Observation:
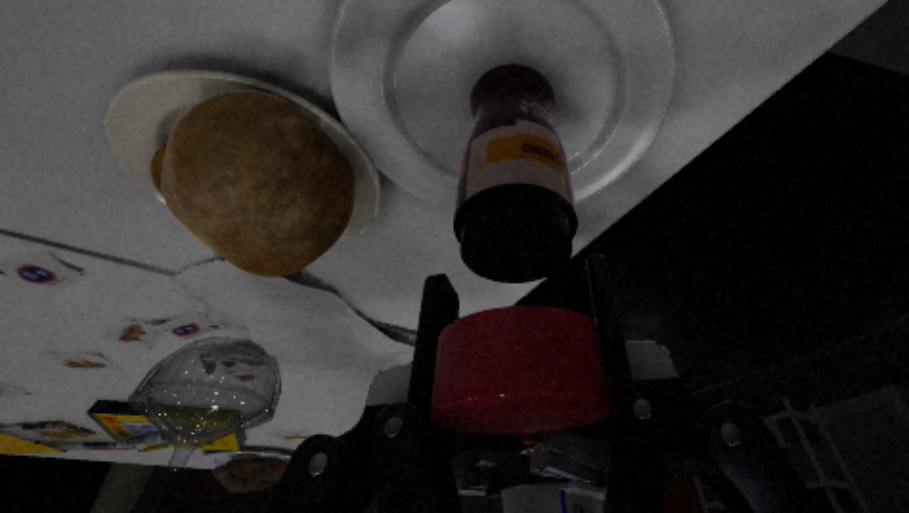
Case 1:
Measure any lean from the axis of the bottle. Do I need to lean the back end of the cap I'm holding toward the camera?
Yes.

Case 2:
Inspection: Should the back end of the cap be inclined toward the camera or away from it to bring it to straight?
The back end should be inclined 5° toward the camera.

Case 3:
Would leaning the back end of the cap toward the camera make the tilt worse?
No
